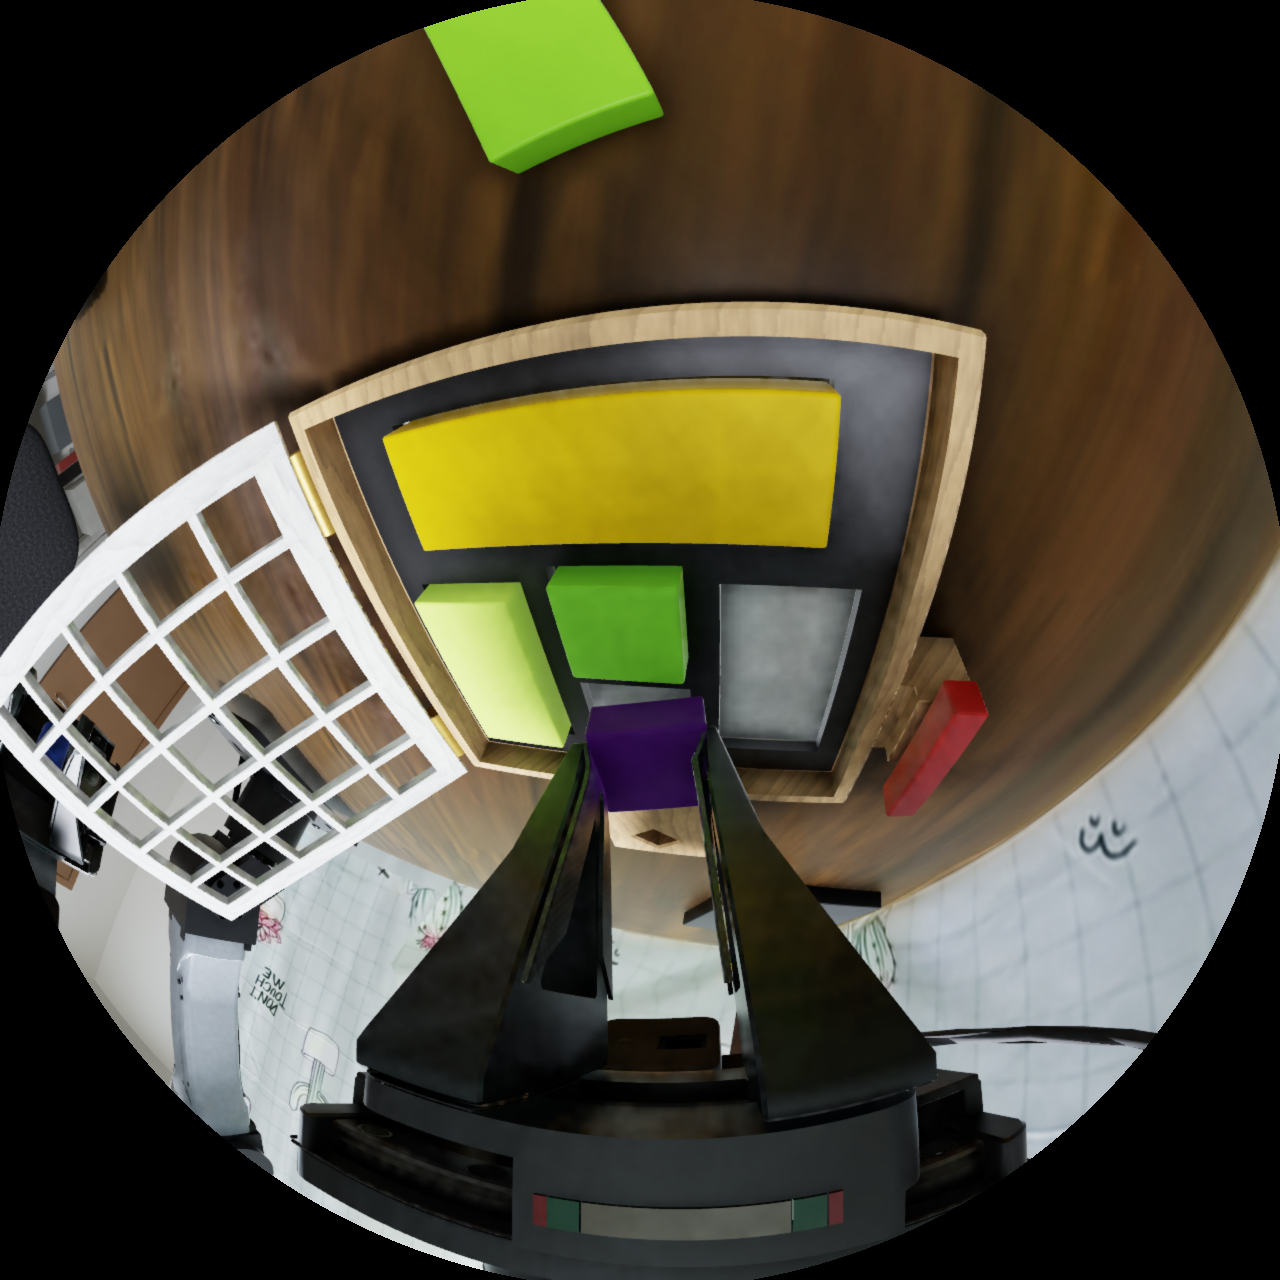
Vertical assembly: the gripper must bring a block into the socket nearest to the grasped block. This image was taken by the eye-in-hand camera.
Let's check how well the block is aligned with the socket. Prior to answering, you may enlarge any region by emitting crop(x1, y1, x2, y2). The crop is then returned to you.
crop(560, 580, 820, 840)
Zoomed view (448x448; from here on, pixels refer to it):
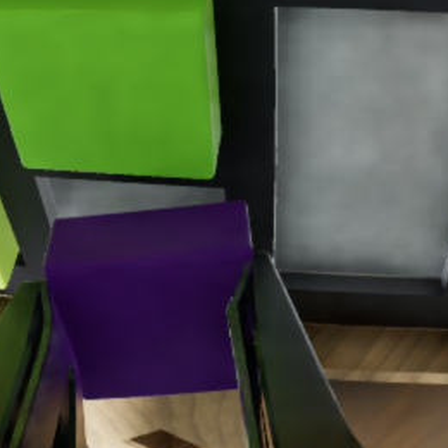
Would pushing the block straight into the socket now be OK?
Not yet. Tilt the block's back end 6 degrees left and 16 degrees farther from the camera, pivoting on its leading end. Turn it 4 degrees clockwise, as seen from its back end. Shift the block 4.8 mm left and 7.4 mm farther from the camera. Then slide it straight in.
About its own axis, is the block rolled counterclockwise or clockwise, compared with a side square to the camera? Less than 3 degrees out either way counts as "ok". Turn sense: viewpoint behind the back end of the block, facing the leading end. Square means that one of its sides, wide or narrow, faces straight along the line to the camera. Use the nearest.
counterclockwise
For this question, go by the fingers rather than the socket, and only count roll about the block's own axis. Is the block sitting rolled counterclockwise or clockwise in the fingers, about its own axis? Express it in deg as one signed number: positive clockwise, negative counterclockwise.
1
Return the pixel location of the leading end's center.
(161, 281)
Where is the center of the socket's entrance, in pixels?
(138, 242)
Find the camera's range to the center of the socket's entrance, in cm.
12.8 cm
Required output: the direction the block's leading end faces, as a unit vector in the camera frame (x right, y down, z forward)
[0.05, -0.47, 0.88]
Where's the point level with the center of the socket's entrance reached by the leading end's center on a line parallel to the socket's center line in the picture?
(173, 221)
